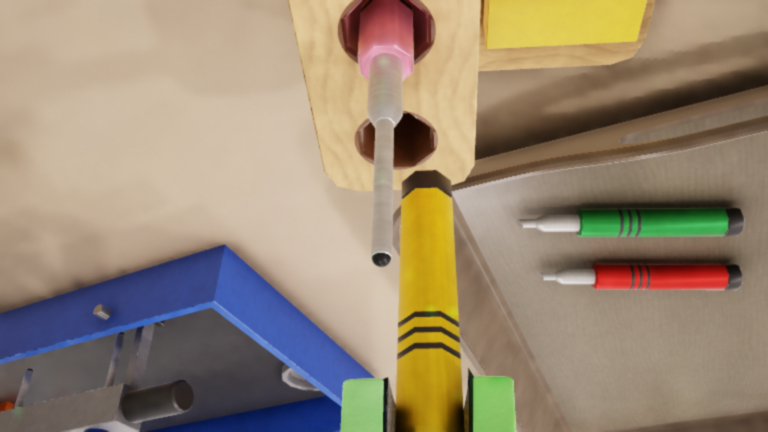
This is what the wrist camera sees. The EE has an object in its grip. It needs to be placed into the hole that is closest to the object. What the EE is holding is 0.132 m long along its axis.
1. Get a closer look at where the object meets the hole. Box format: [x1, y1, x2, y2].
[260, 40, 610, 390]
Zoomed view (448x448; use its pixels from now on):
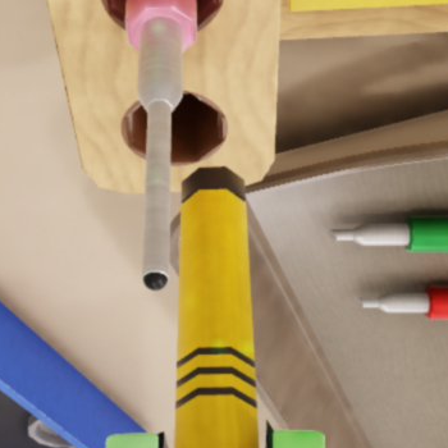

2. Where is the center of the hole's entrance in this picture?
[174, 129]

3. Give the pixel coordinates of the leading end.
[213, 187]

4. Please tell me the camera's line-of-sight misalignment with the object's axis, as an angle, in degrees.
41°

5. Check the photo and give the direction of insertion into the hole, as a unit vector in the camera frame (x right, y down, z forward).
[0.02, -0.78, 0.63]

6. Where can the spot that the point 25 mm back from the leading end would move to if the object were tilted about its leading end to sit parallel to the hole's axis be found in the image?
[216, 286]

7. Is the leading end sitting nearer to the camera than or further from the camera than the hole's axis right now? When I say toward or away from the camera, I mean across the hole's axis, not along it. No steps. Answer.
Nearer

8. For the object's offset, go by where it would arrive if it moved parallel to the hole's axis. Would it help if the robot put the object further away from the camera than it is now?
Yes

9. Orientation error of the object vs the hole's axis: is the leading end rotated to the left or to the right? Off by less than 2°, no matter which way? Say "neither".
neither

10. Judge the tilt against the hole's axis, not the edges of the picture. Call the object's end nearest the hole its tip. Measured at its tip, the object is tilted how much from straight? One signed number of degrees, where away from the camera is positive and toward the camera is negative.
+8°

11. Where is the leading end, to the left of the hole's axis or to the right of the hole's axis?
Right

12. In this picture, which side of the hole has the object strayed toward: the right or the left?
It has strayed toward the right.
